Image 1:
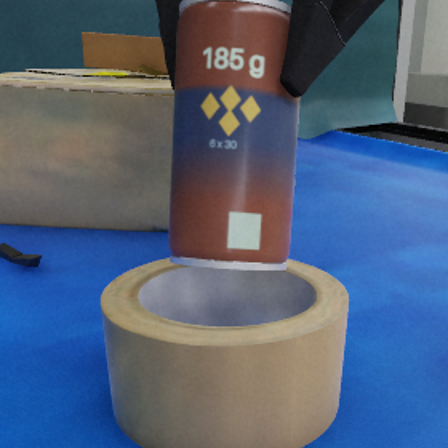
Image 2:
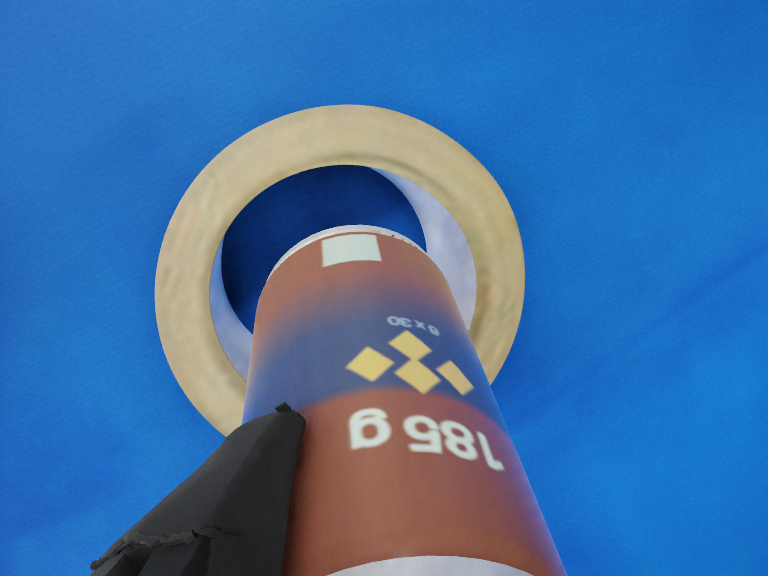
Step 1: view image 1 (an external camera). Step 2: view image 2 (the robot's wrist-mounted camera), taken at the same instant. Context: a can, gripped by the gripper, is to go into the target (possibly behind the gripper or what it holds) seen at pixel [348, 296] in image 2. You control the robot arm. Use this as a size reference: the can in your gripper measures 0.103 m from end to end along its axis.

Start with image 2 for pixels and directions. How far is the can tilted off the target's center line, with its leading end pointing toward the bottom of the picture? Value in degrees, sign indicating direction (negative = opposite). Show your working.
Leading end at (354, 310)
50 mm back along its center line: (371, 435)
If it were straight, that would be at (395, 374)
The difference has a component of 63.3 px toward the bottom of the picture
At about 4.67 px/mm, that's 63.3 / 4.67 = 13.6 mm
Its back end leans asin(13.6 / 50) = 16° that way, so its leading end points toward the top of the picture
Answer: -16
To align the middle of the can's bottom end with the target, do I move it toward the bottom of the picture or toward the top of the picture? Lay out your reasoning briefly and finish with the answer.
Leading end at (354, 310), target at (348, 296)
Gap along the axis ≈ 11.9 mm
Pushed straight in, it lands at (348, 300)
Its miss has a component of 4.0 px toward the bottom of the picture
Scale that way ≈ 3.38 px/mm
Offset = 4.0 / 3.38 = 1.2 mm
Answer: Up
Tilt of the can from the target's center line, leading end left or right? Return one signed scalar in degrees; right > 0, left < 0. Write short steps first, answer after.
Leading end at (354, 310)
50 mm back along its center line: (371, 435)
If it were straight, that would be at (395, 374)
The difference has a component of 21.5 px left
At about 4.91 px/mm, that's 21.5 / 4.91 = 4.4 mm
Its back end leans asin(4.4 / 50) = 5° that way, so its leading end points right
Answer: +5
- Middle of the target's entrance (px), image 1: (228, 291)
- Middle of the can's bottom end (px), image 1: (228, 265)
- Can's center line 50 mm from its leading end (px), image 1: (235, 147)
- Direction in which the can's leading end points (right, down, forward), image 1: [-0.07, 0.99, 0.14]
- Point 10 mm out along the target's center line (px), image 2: (354, 304)
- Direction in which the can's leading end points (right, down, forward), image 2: [-0.11, -0.48, 0.87]
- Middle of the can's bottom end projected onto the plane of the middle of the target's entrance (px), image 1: (228, 290)
